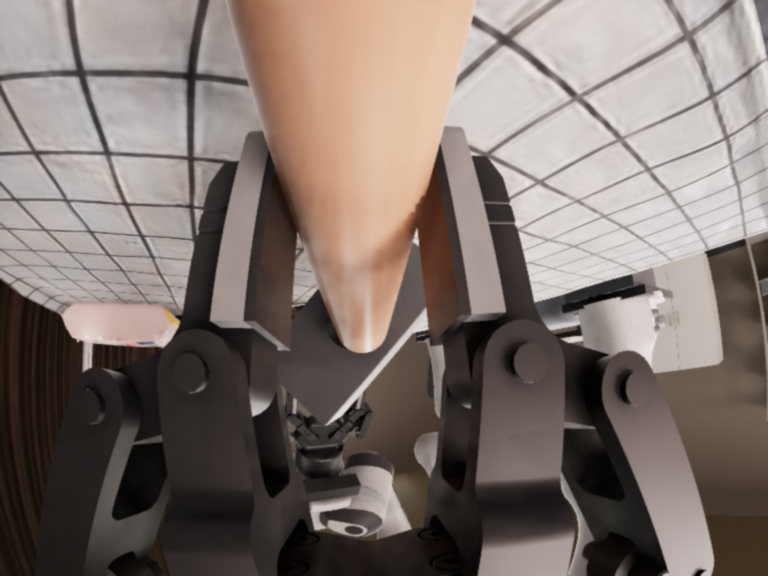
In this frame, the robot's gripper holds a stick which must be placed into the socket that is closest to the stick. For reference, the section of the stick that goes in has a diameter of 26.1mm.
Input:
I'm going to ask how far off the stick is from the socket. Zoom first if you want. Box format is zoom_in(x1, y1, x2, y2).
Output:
zoom_in(280, 240, 450, 410)
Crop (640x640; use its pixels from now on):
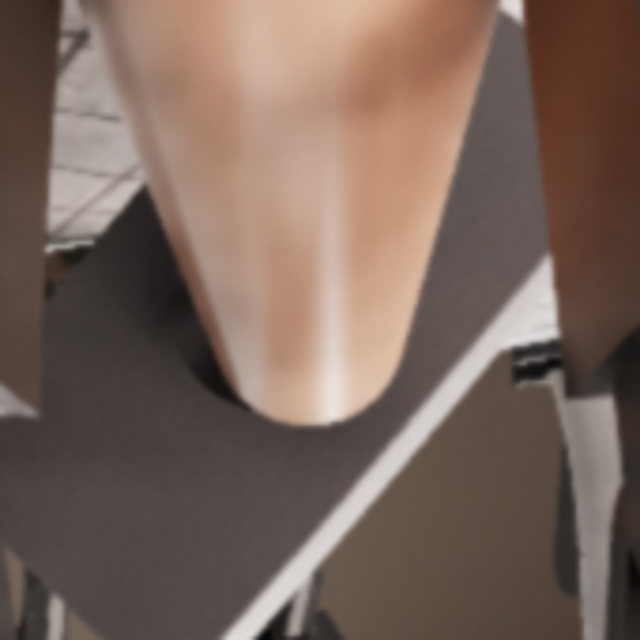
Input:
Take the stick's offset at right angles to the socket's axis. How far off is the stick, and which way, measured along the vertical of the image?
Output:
4 mm toward the bottom
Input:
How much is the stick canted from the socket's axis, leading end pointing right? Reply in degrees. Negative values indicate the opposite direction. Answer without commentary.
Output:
-9
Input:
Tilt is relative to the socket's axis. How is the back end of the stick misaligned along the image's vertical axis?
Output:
Tilted up
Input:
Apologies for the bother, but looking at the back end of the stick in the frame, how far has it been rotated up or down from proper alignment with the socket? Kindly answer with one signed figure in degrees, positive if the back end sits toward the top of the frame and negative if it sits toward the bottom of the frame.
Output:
+6°
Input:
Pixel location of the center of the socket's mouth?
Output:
(271, 306)
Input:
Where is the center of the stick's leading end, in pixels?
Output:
(308, 332)
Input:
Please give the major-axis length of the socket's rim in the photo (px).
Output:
210
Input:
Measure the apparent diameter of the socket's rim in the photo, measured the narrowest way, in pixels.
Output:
205
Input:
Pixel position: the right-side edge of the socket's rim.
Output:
(377, 304)
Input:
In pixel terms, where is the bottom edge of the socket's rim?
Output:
(270, 411)
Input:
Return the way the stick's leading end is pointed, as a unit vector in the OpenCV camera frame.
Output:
[-0.05, 0.33, 0.94]
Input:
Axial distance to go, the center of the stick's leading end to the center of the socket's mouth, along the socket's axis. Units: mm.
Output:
Hard to tell when looking along the axis: roughly 0 to 14 mm. A side view would settle it.
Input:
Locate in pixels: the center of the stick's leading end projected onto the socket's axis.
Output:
(267, 303)
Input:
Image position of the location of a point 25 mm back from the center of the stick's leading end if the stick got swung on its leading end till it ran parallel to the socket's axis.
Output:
(273, 309)
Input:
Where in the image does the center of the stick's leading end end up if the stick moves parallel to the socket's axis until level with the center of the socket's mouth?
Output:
(312, 334)
